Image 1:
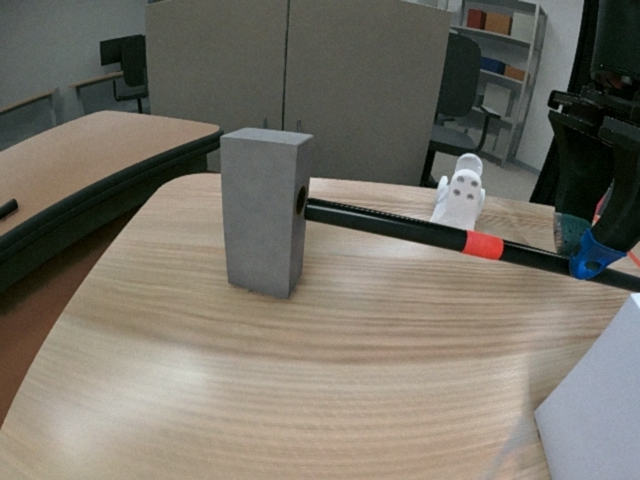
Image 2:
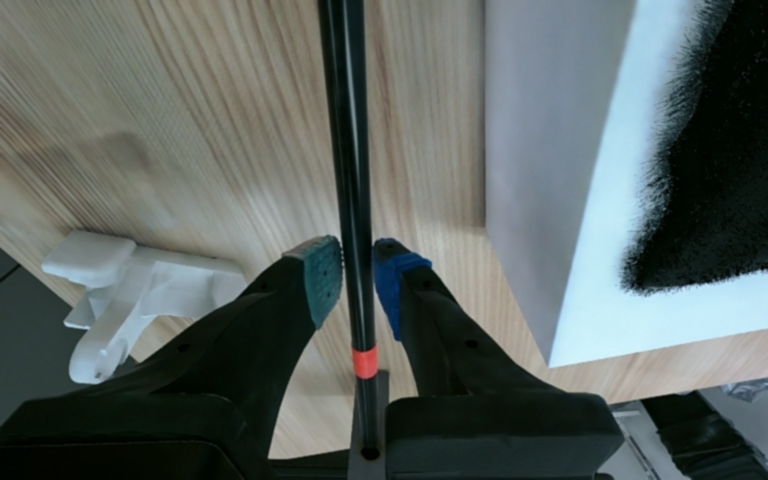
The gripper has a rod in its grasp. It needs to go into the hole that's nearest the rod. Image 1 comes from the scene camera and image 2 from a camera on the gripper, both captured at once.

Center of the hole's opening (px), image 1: (301, 200)
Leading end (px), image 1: (305, 208)
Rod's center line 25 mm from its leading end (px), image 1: (356, 218)
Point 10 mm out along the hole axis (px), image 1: (321, 204)
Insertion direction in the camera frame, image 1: [-0.96, -0.21, 0.17]
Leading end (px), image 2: (370, 439)
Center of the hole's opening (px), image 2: (370, 447)
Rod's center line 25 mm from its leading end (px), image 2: (369, 420)
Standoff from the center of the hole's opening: 2 mm
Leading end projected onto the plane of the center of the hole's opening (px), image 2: (370, 441)
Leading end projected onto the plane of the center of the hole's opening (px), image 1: (300, 207)
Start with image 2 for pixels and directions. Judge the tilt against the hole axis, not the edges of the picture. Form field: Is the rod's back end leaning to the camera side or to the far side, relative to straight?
The back end leans 2° to the far side.
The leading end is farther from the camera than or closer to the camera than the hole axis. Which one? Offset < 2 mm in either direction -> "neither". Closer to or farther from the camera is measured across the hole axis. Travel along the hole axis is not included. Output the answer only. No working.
Farther
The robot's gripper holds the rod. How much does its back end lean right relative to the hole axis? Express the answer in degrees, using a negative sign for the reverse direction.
-5
